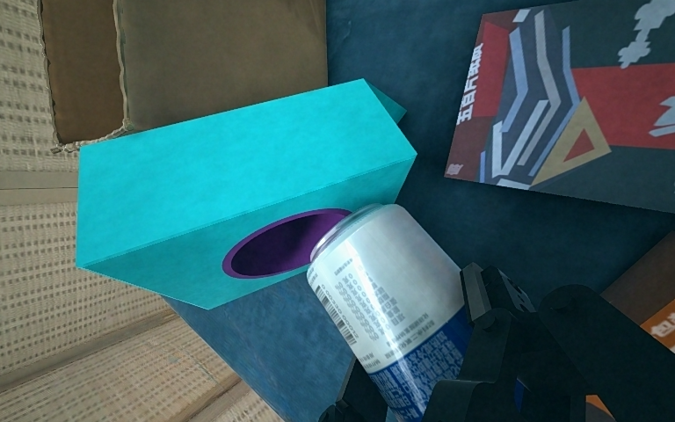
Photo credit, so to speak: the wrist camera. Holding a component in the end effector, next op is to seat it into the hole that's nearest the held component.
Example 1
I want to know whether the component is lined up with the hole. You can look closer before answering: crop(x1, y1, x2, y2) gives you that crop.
crop(90, 32, 480, 422)
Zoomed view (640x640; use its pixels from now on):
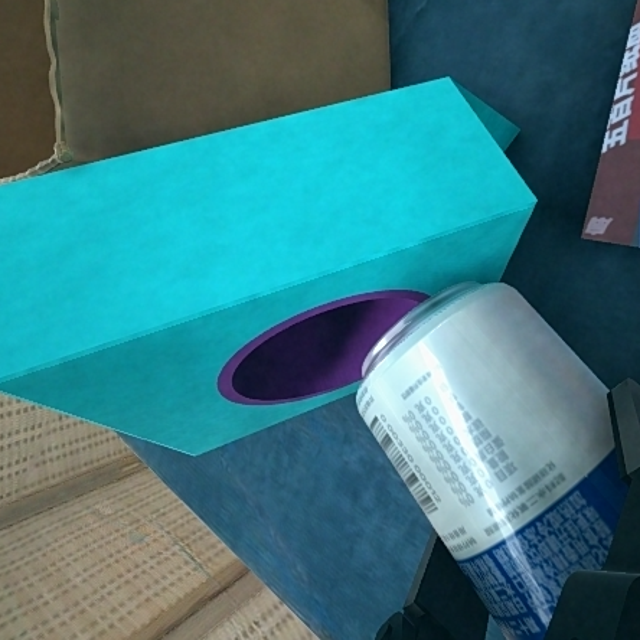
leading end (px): (421, 330)
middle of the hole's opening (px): (337, 354)
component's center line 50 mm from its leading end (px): (522, 459)
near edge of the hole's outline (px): (309, 317)
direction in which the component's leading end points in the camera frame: [-0.58, -0.73, 0.35]
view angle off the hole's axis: 69°
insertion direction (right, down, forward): [-0.39, -0.82, 0.42]
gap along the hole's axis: 5.7 mm
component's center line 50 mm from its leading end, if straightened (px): (492, 478)
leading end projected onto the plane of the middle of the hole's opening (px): (415, 315)
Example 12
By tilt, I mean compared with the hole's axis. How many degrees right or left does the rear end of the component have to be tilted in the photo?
12° left.
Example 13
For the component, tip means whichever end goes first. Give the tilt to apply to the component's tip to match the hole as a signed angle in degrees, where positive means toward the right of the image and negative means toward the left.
+12°
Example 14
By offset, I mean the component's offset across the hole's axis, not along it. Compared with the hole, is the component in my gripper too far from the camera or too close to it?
It's too close to the camera.
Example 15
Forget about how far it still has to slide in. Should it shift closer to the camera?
No
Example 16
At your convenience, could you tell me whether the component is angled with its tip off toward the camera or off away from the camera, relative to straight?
Toward
